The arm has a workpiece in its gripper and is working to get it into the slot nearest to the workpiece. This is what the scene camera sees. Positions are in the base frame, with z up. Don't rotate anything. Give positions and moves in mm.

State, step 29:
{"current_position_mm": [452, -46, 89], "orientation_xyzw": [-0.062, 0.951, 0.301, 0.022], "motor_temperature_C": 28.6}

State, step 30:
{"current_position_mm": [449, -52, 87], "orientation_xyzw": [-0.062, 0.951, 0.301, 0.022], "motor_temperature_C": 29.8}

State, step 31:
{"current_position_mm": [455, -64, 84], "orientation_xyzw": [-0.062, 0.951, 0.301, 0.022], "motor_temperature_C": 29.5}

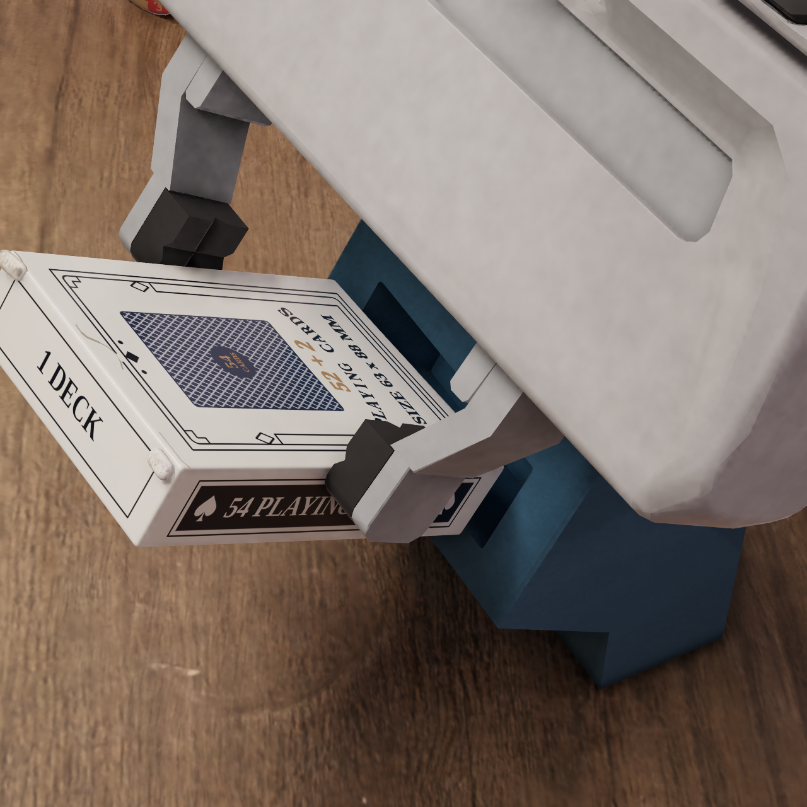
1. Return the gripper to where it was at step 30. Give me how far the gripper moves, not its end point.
[-6, 12, 3]
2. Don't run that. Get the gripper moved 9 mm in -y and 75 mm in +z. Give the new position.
[455, -73, 159]
